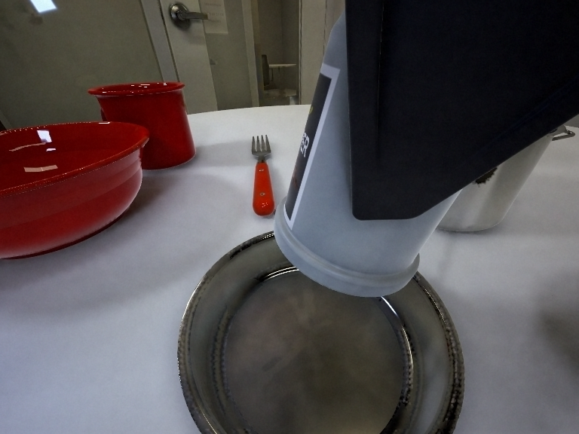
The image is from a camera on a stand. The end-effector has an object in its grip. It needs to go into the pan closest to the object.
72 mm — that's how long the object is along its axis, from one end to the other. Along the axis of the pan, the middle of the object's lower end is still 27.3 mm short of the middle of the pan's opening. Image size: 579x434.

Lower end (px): (340, 238)
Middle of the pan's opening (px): (313, 303)
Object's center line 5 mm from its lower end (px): (345, 227)
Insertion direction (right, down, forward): [0.02, 0.82, 0.57]
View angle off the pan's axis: 35 deg
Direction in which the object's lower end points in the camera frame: [-0.19, 0.78, 0.60]
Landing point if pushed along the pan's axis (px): (333, 290)
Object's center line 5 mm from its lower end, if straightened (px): (342, 226)
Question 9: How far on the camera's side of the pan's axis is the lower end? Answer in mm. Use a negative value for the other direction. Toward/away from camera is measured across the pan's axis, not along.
-7
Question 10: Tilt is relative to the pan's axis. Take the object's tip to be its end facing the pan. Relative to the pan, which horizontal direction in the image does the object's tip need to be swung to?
Right
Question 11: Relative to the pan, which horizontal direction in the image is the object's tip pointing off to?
Left
